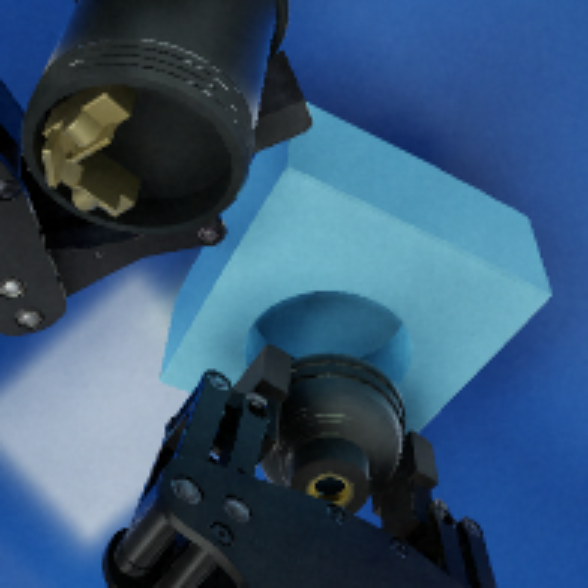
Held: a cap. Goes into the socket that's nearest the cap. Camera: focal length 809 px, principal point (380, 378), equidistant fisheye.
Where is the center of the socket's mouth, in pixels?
(328, 355)
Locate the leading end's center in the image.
(328, 417)
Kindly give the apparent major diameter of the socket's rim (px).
168
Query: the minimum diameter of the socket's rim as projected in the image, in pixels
119
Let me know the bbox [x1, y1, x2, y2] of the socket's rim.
[244, 291, 412, 410]
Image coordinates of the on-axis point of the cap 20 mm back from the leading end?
(329, 463)
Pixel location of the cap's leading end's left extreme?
(251, 418)
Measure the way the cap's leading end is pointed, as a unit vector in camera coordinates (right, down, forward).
[-0.06, -0.52, 0.85]
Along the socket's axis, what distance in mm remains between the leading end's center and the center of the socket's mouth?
5.1 mm
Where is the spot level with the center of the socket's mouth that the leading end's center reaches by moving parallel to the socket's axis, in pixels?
(328, 403)
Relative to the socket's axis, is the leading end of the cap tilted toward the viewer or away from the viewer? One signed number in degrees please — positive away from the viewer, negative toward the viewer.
15
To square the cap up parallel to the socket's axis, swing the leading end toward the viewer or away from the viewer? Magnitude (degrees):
15° toward
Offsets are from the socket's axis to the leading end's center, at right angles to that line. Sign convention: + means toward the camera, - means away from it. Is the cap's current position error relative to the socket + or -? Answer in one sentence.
The error is -.
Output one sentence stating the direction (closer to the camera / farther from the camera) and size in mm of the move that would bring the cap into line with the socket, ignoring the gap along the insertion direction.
Move it 18.6 mm closer to the camera.
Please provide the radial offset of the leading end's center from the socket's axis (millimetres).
18.6
